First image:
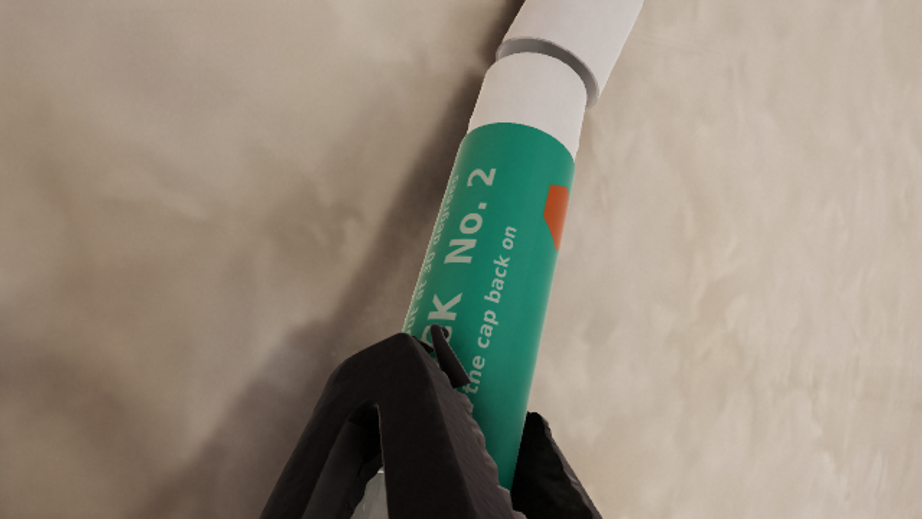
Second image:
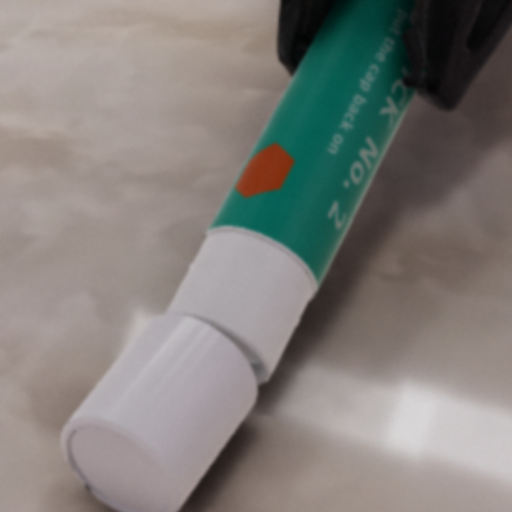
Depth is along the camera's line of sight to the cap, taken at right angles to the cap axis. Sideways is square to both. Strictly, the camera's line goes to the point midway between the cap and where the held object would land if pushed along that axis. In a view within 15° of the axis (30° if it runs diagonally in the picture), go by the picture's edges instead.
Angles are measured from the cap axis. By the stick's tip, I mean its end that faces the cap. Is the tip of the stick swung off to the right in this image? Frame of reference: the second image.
Yes.
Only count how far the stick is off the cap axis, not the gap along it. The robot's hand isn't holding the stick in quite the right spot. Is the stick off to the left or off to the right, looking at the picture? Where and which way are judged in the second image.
It's off to the right.
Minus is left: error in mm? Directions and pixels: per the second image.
1 mm
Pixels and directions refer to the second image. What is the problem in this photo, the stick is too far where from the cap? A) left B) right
B
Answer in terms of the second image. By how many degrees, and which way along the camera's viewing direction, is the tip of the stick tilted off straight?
13° away from the camera
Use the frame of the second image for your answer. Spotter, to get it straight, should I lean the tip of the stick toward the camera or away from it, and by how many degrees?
Toward the camera, 13°
